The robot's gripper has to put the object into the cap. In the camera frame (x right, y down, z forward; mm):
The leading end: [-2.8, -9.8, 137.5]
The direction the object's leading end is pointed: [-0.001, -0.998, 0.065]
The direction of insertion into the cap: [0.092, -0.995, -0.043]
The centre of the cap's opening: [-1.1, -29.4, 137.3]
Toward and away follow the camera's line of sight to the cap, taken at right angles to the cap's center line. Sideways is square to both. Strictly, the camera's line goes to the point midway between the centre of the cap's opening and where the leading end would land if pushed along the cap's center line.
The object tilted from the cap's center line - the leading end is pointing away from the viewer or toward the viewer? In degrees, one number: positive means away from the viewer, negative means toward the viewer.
6

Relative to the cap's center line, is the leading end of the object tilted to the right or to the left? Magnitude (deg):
left, 5°

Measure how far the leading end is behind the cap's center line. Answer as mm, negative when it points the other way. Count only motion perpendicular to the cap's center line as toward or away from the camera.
-0.6
